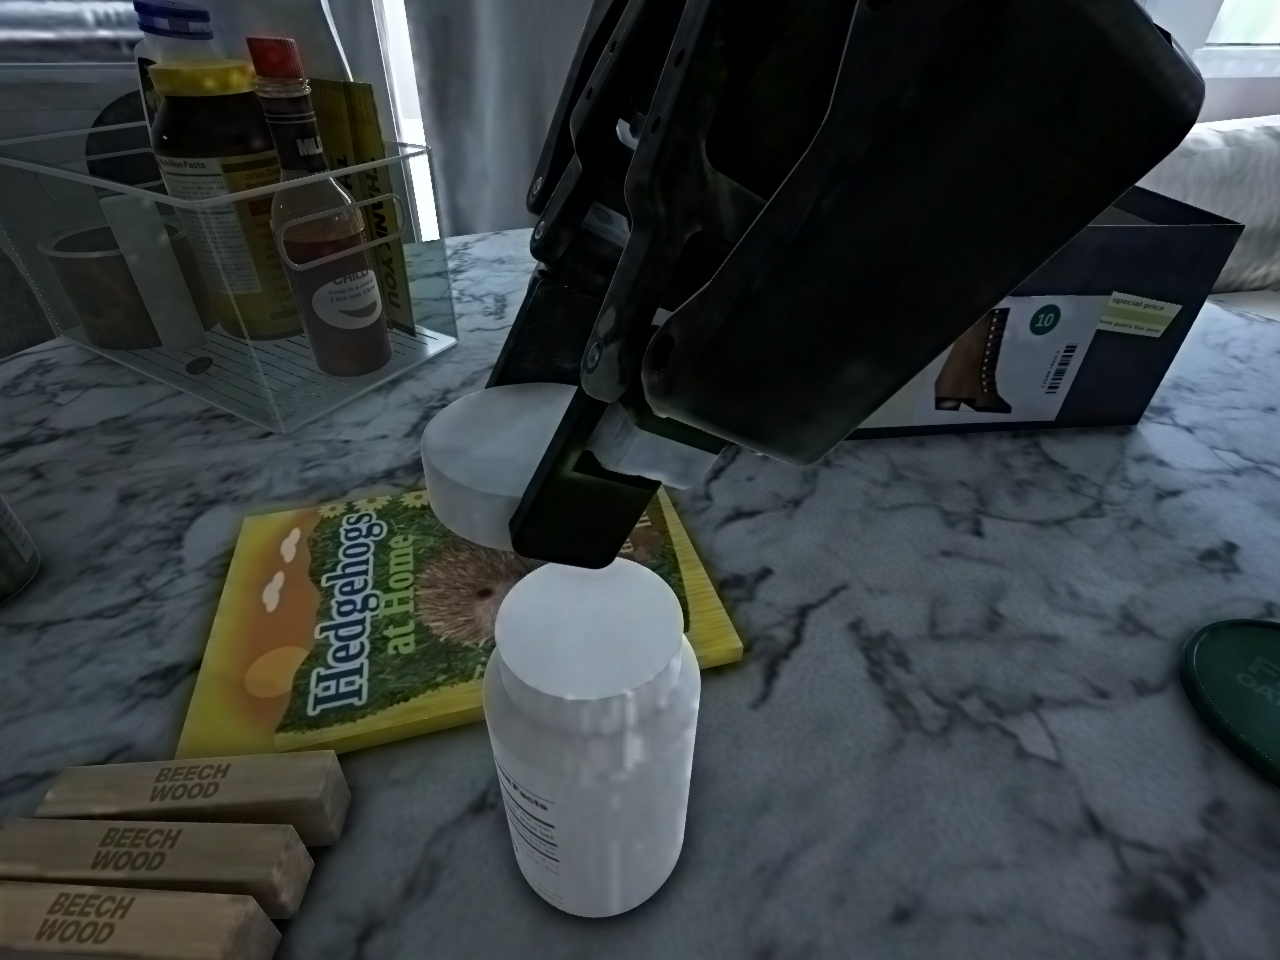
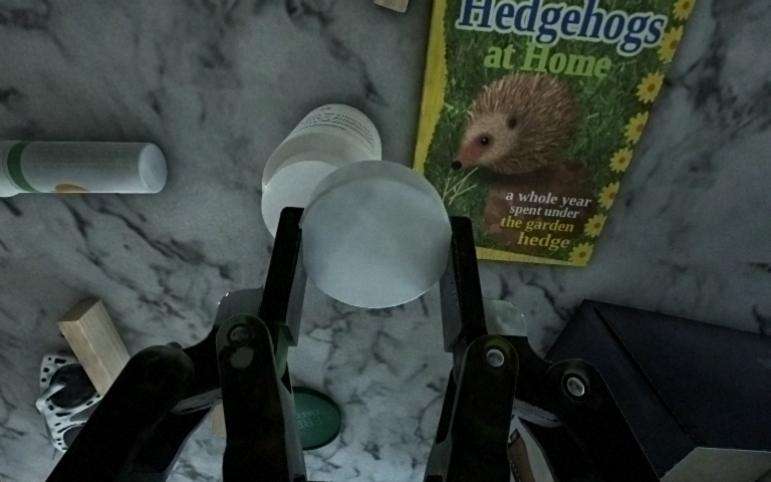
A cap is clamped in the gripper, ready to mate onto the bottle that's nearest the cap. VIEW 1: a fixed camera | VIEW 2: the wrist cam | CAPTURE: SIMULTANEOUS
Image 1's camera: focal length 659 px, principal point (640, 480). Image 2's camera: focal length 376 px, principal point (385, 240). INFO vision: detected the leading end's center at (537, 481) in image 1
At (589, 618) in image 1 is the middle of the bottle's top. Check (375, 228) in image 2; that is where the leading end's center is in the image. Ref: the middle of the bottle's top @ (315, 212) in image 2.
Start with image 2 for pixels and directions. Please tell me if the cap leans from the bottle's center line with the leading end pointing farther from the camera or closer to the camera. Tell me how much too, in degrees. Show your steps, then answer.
If it were straight, the cap would be seen about 27° from end-on
It's seen about 30° from end-on
Its tail end leans 30 - 27 = 3° farther from the camera, so its leading end points closer to the camera
So: closer, 3°
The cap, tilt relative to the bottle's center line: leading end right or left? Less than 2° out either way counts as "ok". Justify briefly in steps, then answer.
Leading end at (375, 228)
10 mm back along its center line: (374, 244)
If it were straight, that would be at (374, 243)
The difference has a component of 0.5 px right
At about 3.25 px/mm, that's 0.5 / 3.25 = 0.2 mm
Its tail end leans asin(0.2 / 10) = 1° that way, so its leading end points left
So: ok
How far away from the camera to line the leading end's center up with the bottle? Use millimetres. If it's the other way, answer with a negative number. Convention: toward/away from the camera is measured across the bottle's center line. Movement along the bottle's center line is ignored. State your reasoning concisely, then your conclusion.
Image 2: leading end at (375, 228), bottle at (315, 212)
Image 1: leading end at (537, 481), bottle at (589, 618)
Let g be the gap along the axis, d the offset away from image 2's camera, and s the offset to the right in image 2
s ≈ 21.9 mm
In image 2 it looks -1.8 mm out along the axis: 0.45 g + 0.88 d - 0.15 s = -1.8
In image 1 it looks 30.7 mm out along the axis: 0.66 g + 0.03 d + 0.75 s = 30.7
Solving: g = 22.1 mm, d = -9.6 mm
So: +9.6
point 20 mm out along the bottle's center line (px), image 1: (586, 551)
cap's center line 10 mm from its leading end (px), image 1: (536, 444)
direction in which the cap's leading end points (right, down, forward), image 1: [-0.06, 0.81, 0.58]
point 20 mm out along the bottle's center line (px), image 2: (306, 237)
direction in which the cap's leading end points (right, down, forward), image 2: [-0.01, -0.52, 0.85]
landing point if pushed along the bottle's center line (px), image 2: (375, 202)
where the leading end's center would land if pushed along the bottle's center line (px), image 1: (544, 553)
